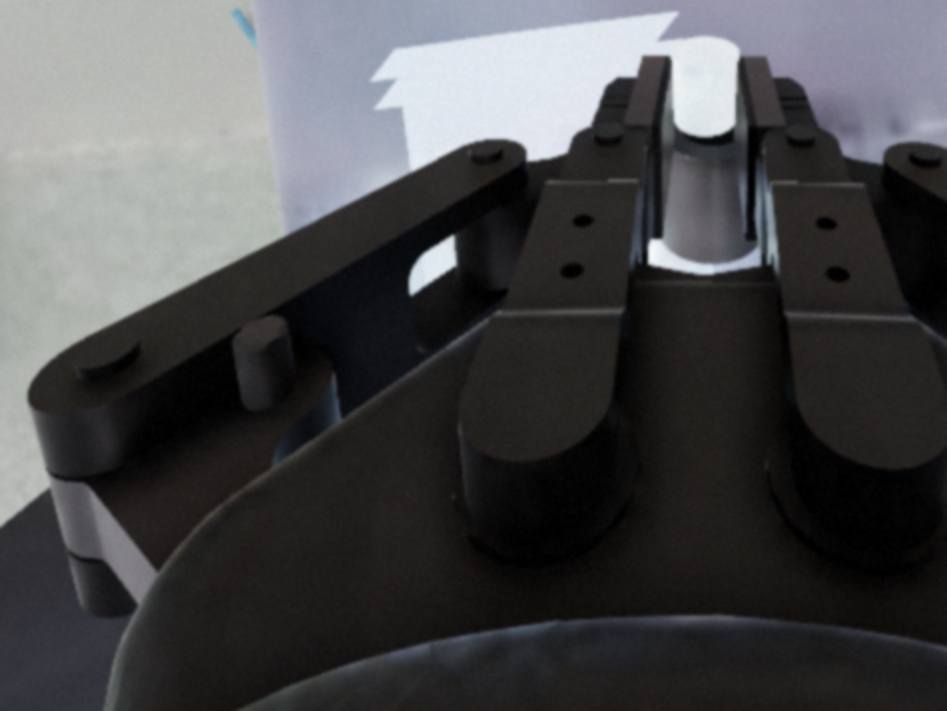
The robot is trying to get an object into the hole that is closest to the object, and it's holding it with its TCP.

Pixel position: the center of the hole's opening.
(711,127)
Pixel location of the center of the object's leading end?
(704,121)
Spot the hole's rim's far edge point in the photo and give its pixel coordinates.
(712,111)
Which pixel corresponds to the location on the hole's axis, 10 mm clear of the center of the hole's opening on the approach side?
(712,90)
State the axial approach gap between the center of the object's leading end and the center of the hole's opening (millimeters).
6.6
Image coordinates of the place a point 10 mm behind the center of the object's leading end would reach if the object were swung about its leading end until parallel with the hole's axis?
(705,81)
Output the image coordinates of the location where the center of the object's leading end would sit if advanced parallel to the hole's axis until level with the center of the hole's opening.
(704,146)
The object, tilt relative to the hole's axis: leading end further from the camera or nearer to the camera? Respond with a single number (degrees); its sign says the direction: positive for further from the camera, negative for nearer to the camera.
1
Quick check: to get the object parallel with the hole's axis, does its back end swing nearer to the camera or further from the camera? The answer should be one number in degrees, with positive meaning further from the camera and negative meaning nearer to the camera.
1
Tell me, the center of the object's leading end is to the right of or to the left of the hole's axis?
Left
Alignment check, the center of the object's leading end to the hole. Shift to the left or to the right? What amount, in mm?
1.6 mm right
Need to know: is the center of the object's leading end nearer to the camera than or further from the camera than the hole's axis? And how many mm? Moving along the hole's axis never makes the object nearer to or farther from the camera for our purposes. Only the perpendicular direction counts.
8.2 mm nearer
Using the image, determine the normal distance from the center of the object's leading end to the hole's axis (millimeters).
8.3
